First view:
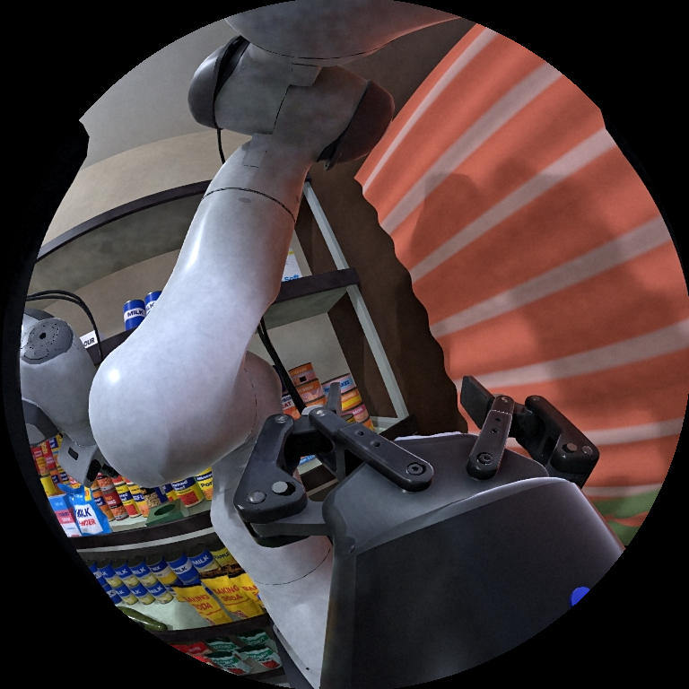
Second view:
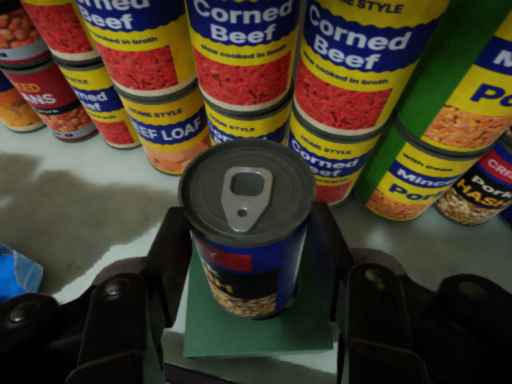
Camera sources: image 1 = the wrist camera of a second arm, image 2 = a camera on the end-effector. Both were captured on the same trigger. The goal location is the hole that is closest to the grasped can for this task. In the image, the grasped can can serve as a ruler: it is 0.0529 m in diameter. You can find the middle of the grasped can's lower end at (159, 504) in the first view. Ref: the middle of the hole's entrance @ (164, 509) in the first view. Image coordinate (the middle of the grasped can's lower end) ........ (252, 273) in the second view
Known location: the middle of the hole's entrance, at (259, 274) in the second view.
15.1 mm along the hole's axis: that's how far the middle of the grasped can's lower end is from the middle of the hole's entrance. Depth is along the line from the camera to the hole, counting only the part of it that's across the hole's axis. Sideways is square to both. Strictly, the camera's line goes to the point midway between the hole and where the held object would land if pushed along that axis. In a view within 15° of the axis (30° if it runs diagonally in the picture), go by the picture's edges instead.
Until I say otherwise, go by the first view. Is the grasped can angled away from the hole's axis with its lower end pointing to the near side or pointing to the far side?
near side
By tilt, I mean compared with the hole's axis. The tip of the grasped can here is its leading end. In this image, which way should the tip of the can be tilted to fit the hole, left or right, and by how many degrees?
Right, 2 degrees
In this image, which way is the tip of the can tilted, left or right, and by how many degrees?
Left, 2 degrees
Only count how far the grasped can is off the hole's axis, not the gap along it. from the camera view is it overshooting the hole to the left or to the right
to the left
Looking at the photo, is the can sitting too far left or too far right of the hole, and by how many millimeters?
Too far left, 4.9 mm
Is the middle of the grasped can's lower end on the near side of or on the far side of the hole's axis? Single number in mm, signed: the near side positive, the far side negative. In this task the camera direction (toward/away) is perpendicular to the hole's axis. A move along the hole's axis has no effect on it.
2.6
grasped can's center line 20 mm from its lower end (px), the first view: (155, 495)
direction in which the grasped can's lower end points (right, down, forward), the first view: [0.45, 0.88, -0.17]
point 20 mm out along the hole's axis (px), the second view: (259, 264)
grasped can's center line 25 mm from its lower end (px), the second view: (251, 253)
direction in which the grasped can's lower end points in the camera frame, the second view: [0.02, 0.63, 0.77]
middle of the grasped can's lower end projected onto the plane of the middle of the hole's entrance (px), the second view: (252, 280)
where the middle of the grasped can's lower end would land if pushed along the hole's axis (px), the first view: (162, 510)
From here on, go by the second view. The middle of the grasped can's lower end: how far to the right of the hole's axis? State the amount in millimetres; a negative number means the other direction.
-4.1
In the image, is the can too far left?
Yes
